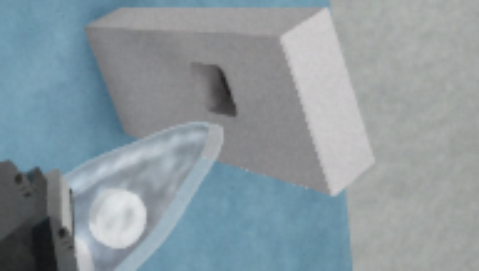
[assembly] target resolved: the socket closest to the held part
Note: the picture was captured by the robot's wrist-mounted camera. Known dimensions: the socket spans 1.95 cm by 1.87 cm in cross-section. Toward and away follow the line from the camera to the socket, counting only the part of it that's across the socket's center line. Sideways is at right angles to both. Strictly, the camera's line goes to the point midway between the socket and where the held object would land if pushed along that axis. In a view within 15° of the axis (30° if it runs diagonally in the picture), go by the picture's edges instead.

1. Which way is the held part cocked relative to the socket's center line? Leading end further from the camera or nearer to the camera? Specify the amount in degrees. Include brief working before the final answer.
If it were straight, the held part would be seen about 60° from end-on
It's seen about 65° from end-on
Its tail end leans 65 - 60 = 5° further from the camera, so its leading end points nearer to the camera
Answer: 5° nearer
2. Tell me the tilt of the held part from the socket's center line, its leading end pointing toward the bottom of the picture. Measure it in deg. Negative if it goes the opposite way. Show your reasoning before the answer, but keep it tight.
Leading end at (213, 126)
50 mm back along its center line: (95, 225)
If it were straight, that would be at (89, 210)
The difference has a component of 16.0 px toward the bottom of the picture
At about 3.5 px/mm, that's 16.0 / 3.5 = 4.6 mm
Its tail end leans asin(4.6 / 50) = 5° that way, so its leading end points toward the top of the picture
Answer: -5
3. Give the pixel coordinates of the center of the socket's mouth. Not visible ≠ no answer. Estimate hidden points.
(212, 89)
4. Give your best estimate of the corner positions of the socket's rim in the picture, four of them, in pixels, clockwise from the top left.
(187, 61), (221, 65), (239, 118), (205, 111)
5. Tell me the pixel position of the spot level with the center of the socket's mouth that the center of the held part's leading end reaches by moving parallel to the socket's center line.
(235, 111)
